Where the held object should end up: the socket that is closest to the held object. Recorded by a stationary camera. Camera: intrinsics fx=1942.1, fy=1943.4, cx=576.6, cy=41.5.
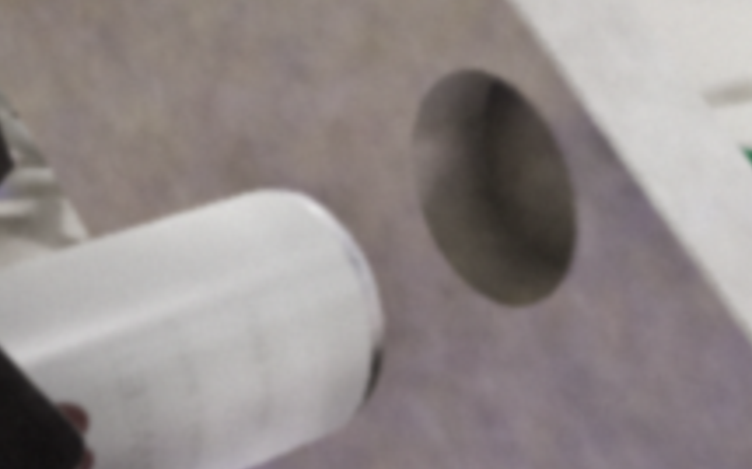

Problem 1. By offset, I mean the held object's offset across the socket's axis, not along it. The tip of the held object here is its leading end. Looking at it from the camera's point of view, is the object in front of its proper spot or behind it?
behind

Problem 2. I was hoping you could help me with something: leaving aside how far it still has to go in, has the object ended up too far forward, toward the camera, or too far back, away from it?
back

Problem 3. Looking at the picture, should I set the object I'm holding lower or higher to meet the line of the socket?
higher

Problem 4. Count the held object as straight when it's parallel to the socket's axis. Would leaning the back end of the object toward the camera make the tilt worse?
Yes

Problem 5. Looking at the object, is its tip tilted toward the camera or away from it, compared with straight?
away

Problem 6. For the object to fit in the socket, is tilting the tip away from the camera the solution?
No
